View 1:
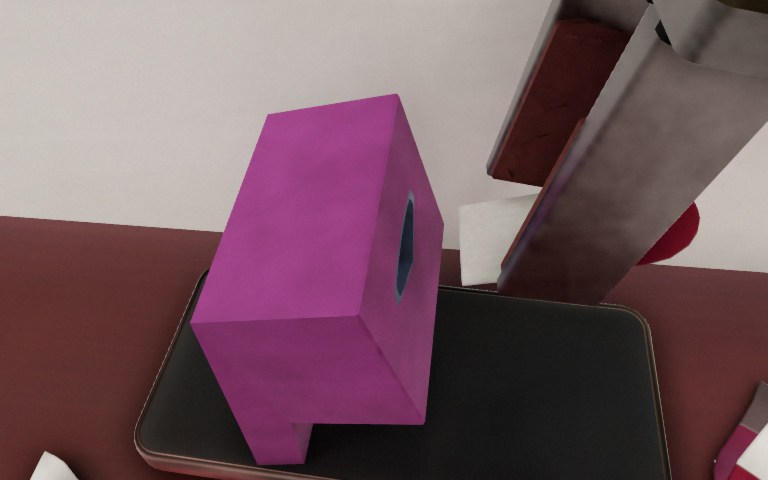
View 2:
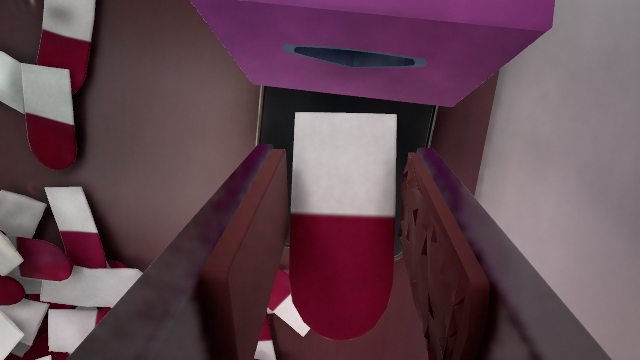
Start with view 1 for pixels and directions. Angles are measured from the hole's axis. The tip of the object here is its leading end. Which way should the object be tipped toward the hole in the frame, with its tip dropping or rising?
rising

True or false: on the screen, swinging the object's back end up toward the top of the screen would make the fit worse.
True

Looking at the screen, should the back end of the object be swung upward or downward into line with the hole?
downward

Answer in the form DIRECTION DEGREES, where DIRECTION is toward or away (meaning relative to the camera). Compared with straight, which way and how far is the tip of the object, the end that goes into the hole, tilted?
toward 5
